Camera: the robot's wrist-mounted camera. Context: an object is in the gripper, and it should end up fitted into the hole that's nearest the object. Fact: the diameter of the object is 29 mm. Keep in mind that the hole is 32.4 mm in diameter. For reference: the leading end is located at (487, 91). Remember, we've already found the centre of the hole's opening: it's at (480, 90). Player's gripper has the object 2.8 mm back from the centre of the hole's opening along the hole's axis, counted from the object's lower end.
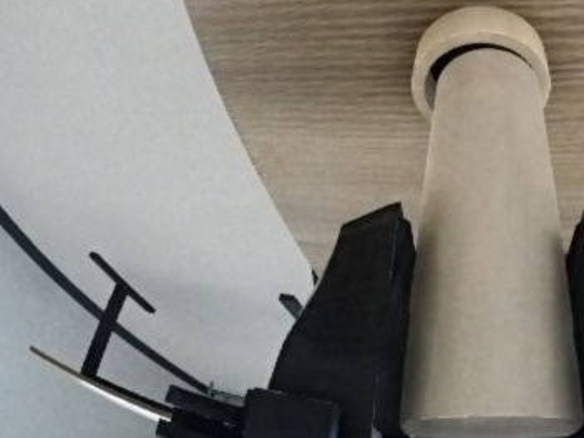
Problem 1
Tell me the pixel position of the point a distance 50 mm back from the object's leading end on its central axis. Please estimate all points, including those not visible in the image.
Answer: (489, 239)

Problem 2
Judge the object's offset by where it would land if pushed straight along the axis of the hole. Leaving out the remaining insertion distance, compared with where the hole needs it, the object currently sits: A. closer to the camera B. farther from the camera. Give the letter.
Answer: A

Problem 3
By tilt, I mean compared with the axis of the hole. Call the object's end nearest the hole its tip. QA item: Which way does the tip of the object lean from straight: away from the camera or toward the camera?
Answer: The tip leans 2° away from the camera.

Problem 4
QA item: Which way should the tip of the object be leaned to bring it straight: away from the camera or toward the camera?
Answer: The tip should be leaned 2° toward the camera.

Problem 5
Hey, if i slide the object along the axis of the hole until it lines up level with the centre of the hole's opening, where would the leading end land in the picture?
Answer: (487, 85)

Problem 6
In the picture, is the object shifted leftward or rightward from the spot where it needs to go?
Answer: It's shifted rightward.

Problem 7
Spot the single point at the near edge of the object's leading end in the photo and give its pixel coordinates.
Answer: (487, 48)

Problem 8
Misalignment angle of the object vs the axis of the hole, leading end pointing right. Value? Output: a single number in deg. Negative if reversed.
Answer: 1

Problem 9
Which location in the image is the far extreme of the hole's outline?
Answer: (482, 131)
